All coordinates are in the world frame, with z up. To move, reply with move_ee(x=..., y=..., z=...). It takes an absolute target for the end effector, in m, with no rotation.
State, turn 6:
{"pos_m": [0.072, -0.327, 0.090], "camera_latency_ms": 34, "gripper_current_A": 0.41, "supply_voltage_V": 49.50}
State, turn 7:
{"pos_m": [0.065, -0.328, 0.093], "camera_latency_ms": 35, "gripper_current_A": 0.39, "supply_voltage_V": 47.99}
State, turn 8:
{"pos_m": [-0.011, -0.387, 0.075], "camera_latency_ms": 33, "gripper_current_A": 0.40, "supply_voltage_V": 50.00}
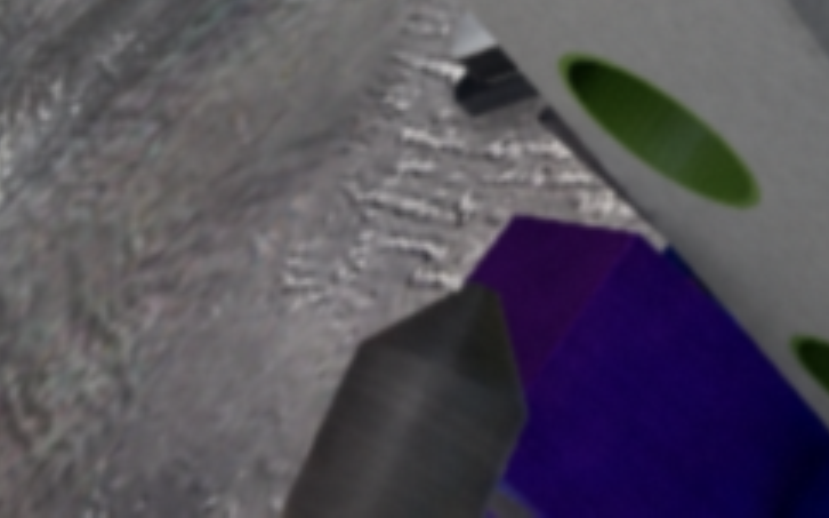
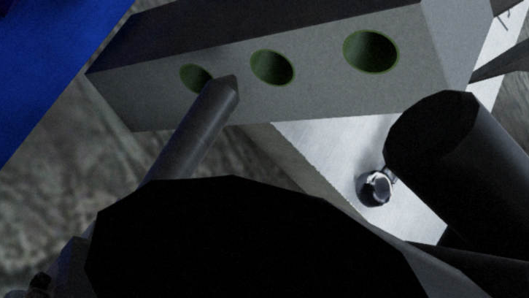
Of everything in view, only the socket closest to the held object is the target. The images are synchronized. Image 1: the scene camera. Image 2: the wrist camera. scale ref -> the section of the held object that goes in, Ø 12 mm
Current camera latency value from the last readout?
33 ms

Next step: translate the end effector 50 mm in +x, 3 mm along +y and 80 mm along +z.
move_ee(x=0.039, y=-0.384, z=0.155)
